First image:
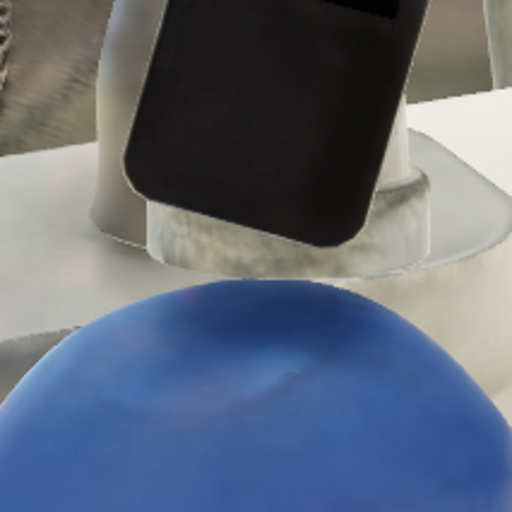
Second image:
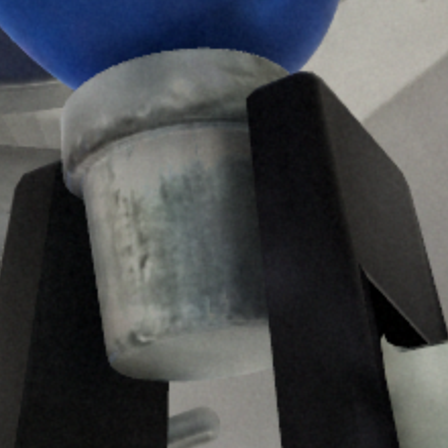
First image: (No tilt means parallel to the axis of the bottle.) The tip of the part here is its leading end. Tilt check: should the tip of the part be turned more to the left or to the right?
right
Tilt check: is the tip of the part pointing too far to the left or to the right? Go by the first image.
left
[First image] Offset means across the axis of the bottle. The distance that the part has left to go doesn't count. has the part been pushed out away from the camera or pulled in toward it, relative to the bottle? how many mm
pushed out away from the camera, 2.0 mm
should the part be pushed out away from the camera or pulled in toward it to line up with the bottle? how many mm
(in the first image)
pulled in toward the camera, 2.0 mm
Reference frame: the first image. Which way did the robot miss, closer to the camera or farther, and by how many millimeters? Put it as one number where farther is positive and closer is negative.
+2.0 mm
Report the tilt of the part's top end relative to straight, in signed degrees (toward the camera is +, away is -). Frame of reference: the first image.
-9°
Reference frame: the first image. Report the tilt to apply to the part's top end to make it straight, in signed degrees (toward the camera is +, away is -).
+9°
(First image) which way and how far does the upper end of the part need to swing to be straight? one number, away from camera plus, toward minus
-9°
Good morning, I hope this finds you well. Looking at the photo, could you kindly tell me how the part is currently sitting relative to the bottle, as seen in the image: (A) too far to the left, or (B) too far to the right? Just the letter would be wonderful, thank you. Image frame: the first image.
B
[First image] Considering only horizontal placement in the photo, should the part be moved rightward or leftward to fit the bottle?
It should be moved leftward.
